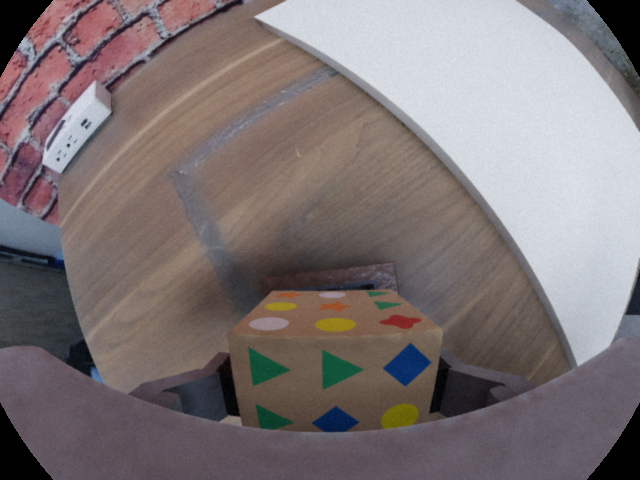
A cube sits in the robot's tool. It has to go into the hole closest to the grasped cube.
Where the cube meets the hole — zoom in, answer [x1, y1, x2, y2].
[210, 200, 480, 470]
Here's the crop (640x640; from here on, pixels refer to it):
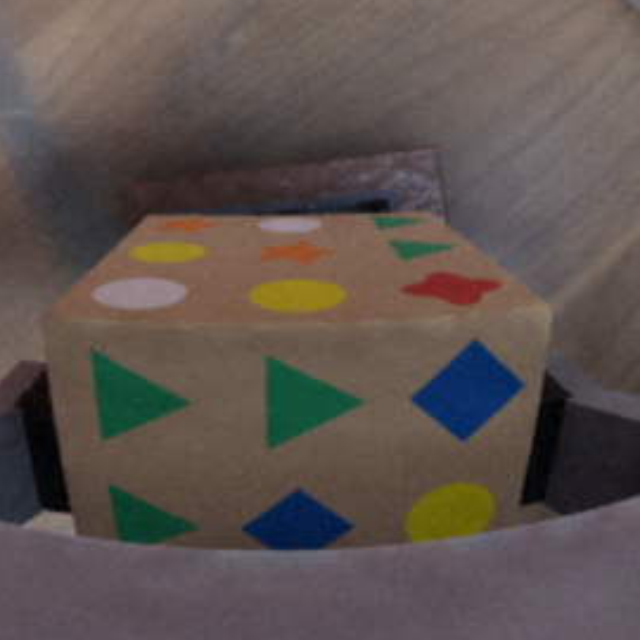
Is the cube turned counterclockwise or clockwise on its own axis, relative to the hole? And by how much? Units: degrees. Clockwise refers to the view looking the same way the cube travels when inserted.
6° clockwise
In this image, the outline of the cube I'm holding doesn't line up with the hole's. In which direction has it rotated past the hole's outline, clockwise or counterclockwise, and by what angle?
Clockwise, 6°.
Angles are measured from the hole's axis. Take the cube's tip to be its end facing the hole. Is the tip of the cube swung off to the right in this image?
No.
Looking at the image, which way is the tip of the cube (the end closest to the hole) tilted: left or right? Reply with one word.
left
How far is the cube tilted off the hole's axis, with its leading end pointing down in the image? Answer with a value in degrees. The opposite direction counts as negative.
-12
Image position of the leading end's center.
(289,345)
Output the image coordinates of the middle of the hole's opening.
(290,320)
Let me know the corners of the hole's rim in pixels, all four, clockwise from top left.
(169,222), (388,197), (409,408), (194,429)
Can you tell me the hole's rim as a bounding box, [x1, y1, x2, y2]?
[169, 197, 409, 429]
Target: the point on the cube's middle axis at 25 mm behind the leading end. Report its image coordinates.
(292,408)
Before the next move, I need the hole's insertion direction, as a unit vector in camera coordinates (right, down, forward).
[0.07, 0.20, 0.98]
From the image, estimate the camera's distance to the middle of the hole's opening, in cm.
15.1 cm
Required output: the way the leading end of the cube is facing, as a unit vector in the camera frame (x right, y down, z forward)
[0.03, 0.00, 1.00]
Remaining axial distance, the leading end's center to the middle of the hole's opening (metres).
Hard to tell from nearly end-on: roughly 0.0240 to 0.0400 m. A side view would help.
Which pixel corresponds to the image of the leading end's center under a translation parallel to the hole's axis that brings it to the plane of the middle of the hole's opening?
(292,316)
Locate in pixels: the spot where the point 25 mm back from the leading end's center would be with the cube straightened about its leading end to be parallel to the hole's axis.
(285,380)
